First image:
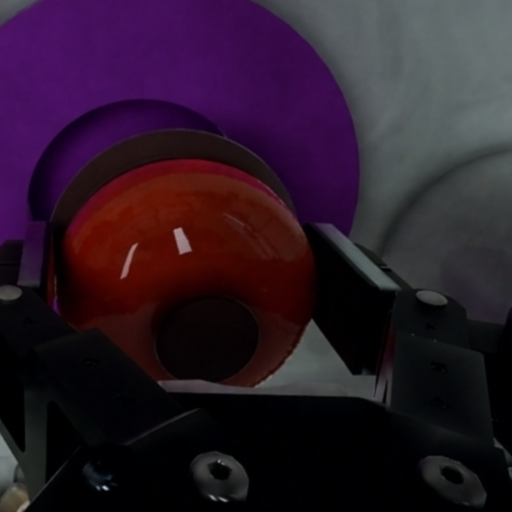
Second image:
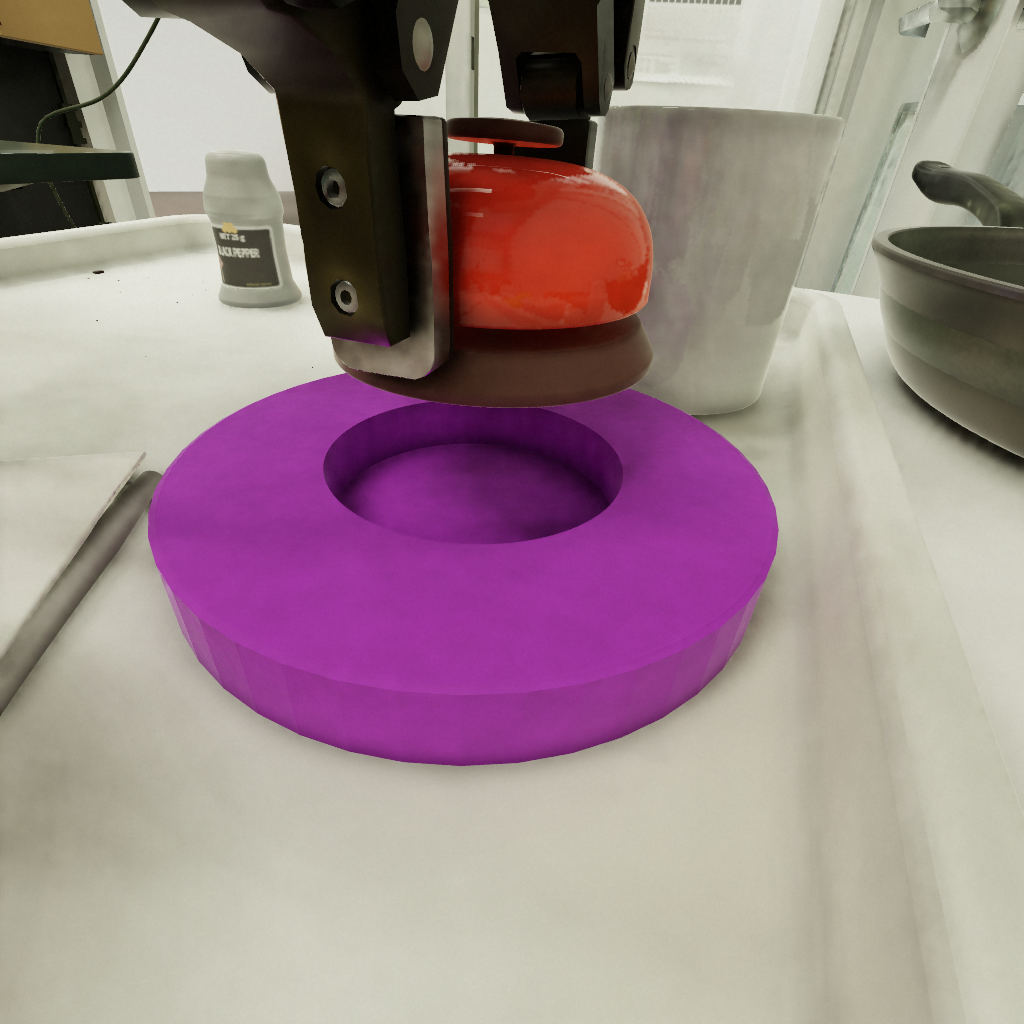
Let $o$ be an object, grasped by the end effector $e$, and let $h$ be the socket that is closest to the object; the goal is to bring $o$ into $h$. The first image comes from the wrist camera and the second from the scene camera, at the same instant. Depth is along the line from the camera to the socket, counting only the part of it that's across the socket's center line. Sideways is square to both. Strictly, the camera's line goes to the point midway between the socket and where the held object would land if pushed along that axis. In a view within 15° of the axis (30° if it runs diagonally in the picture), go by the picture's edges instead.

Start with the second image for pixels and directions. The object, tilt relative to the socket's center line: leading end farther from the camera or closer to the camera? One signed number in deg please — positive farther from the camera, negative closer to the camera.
-1

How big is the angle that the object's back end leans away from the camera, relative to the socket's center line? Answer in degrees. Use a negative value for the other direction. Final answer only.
1

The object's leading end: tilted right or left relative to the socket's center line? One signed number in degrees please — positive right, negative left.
0

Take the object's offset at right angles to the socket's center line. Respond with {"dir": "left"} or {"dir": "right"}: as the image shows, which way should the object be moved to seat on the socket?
{"dir": "left"}

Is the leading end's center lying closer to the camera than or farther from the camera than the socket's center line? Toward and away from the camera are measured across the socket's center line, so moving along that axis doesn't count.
farther

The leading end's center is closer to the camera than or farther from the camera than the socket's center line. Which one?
farther
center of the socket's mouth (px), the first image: [136, 210]
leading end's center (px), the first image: [168, 249]
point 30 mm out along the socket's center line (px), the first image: [150, 253]
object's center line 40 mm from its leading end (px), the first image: [201, 330]
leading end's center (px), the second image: [493, 352]
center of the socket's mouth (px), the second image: [475, 457]
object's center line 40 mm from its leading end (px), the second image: [498, 147]
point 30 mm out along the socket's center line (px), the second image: [477, 336]
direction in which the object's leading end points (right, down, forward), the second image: [-0.04, 0.84, 0.54]
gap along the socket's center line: 25.1 mm
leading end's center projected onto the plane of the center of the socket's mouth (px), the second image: [490, 448]
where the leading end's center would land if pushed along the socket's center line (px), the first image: [154, 214]
